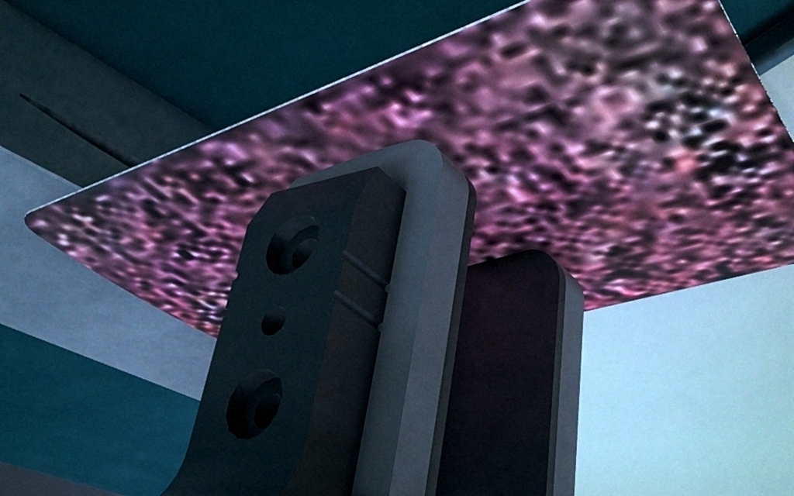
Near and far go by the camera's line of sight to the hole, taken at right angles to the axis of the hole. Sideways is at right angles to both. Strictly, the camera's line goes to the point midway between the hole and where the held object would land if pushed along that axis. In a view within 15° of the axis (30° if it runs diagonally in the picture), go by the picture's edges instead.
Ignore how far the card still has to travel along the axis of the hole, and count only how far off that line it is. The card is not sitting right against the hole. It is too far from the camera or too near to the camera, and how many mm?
Too near to the camera, by 18.9 mm.

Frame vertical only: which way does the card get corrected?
Toward the top

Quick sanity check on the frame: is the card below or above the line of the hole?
Below

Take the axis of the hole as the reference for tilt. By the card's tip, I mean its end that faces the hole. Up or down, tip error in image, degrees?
Up 9°
